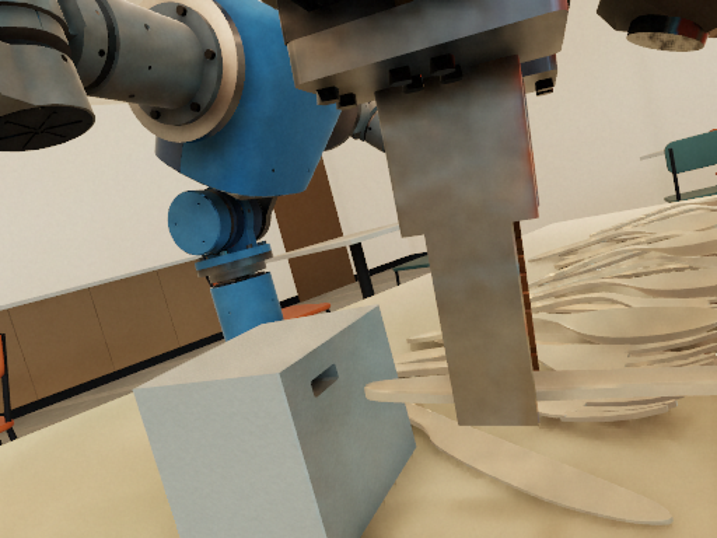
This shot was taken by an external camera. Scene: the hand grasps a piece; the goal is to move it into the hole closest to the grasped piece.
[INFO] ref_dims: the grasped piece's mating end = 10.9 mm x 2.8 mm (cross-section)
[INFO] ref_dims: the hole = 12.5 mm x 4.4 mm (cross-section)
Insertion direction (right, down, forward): [-0.87, 0.19, 0.46]
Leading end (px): [365, 391]
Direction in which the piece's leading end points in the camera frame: [-0.93, 0.12, 0.35]
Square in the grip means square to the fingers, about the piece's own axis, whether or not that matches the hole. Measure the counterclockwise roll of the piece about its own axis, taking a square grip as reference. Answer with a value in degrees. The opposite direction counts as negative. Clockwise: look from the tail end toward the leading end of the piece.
0.4
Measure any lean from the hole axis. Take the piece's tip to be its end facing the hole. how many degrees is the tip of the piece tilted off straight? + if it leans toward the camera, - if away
+8.2°
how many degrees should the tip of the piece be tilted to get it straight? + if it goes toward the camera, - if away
-8.2°
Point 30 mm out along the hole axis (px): [438, 368]
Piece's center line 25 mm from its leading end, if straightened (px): [468, 382]
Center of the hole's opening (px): [325, 380]
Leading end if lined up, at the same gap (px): [365, 376]
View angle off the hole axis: 56.8 degrees
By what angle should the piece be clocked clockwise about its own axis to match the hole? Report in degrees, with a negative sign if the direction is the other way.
1.1
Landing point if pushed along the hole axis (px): [325, 394]
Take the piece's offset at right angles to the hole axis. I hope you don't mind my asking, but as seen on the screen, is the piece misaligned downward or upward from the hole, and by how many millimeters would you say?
Downward, 4 mm
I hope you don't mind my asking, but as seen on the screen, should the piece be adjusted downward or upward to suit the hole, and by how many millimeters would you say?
Upward, 4 mm
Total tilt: 8.6 degrees
